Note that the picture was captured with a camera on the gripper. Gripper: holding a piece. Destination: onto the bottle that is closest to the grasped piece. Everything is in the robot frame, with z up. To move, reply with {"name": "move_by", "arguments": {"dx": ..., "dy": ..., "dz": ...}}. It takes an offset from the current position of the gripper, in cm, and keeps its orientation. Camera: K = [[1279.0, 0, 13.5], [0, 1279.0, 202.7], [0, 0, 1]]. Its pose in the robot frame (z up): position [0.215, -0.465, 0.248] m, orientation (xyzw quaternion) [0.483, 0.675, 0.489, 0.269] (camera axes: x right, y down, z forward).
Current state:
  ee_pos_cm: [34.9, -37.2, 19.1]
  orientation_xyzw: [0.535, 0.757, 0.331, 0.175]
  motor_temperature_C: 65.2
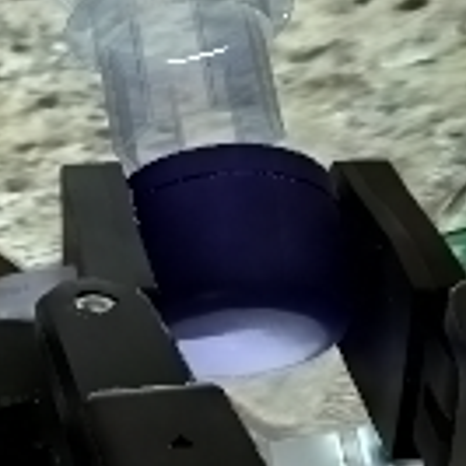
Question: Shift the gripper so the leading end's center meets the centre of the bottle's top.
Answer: {"name": "move_by", "arguments": {"dx": 0.3, "dy": 0.0, "dz": -0.9}}
